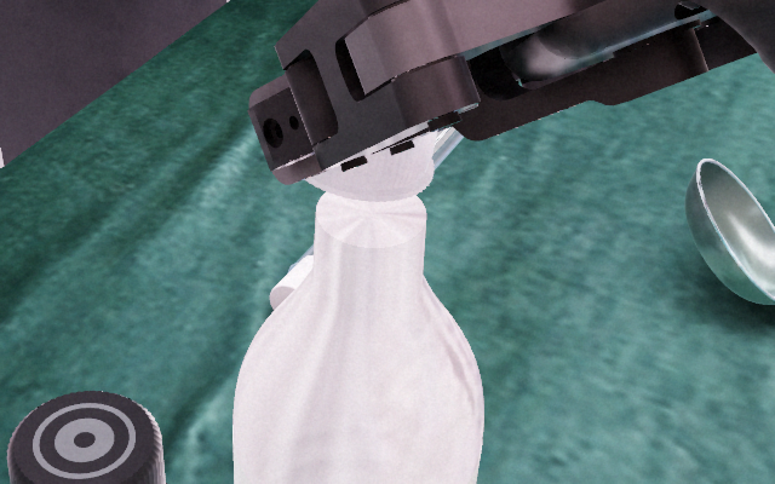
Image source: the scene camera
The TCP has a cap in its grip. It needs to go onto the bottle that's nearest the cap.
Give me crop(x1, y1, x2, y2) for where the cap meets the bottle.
crop(180, 40, 460, 320)
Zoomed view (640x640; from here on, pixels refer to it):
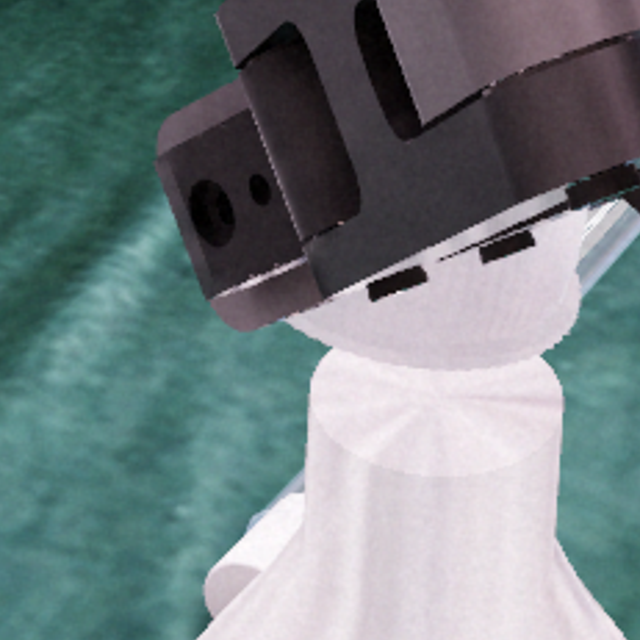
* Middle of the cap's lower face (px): (410, 276)
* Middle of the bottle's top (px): (436, 393)
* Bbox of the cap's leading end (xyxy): [241, 189, 578, 371]
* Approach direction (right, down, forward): [-0.05, 0.78, 0.63]
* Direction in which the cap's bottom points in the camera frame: [-0.18, 0.81, 0.56]
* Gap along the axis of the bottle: 12 mm
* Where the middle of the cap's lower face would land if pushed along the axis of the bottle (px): (406, 367)

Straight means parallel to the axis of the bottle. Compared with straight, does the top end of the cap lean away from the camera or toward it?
away

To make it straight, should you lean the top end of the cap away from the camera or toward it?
toward

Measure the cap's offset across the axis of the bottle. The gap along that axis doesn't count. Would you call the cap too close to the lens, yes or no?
No

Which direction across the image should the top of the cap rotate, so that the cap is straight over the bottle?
Left

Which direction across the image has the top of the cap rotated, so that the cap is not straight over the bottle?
Right
